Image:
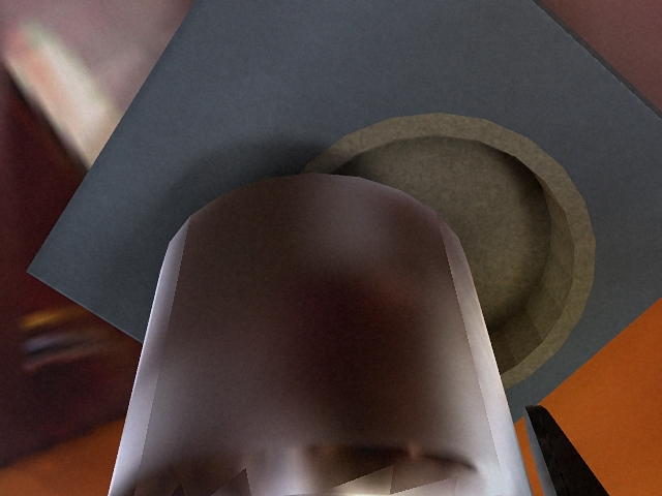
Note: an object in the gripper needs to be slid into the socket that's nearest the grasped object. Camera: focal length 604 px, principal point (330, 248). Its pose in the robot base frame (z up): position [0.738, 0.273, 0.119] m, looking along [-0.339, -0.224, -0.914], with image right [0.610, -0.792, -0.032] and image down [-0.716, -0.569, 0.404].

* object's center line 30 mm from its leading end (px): (318, 457)
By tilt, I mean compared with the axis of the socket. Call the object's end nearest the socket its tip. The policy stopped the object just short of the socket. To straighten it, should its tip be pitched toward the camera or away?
Its tip should be pitched away from the camera.
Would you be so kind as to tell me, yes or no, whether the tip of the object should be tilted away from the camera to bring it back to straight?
Yes
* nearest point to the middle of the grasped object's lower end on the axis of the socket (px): (432, 301)
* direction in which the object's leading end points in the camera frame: [-0.03, -0.69, 0.72]
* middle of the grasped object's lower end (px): (316, 295)
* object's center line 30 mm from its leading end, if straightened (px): (303, 406)
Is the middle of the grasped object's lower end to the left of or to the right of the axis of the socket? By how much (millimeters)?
left, 20.0 mm
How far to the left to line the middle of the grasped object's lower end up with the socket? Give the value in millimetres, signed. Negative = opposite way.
-20.0
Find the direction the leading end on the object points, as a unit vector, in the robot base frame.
[0.23, 0.25, -0.94]
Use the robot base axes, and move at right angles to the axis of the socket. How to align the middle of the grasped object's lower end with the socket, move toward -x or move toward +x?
+x
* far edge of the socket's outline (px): (429, 395)
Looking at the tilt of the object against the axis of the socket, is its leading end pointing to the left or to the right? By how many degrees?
left, 2 deg
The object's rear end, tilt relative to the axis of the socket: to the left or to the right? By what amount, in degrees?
right, 2 deg
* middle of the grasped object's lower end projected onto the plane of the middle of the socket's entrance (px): (318, 272)
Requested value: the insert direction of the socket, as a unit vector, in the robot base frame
[0.00, 0.00, -1.00]
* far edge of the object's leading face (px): (329, 381)
